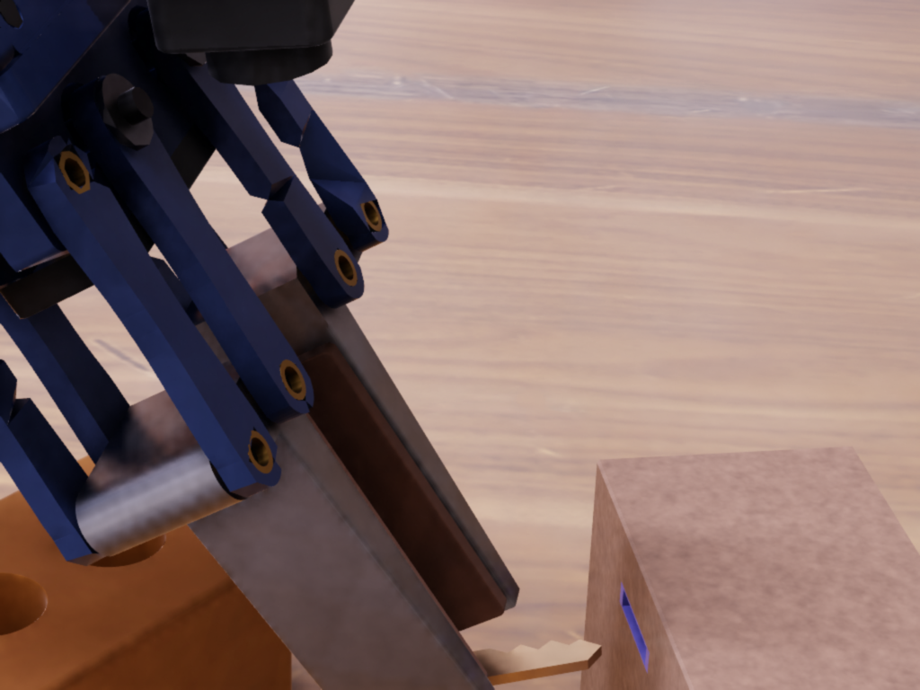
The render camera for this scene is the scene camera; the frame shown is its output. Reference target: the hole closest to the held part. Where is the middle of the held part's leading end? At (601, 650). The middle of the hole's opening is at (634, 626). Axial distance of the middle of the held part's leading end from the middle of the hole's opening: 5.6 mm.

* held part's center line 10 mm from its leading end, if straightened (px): (540, 655)

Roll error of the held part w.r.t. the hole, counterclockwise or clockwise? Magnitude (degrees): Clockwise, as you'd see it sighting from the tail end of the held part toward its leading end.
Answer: 1 deg clockwise

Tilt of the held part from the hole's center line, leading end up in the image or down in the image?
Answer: up

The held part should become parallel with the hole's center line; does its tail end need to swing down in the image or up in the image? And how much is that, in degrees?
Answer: 5 deg up
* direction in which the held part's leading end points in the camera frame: [0.98, -0.13, 0.12]
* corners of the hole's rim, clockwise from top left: (623, 589), (646, 647), (644, 665), (622, 605)
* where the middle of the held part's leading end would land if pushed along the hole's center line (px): (635, 648)
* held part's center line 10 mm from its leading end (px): (540, 660)

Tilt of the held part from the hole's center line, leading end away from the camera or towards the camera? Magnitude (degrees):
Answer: 3 deg towards

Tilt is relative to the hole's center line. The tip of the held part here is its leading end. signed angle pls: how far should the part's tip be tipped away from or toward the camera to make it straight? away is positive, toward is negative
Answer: +3°
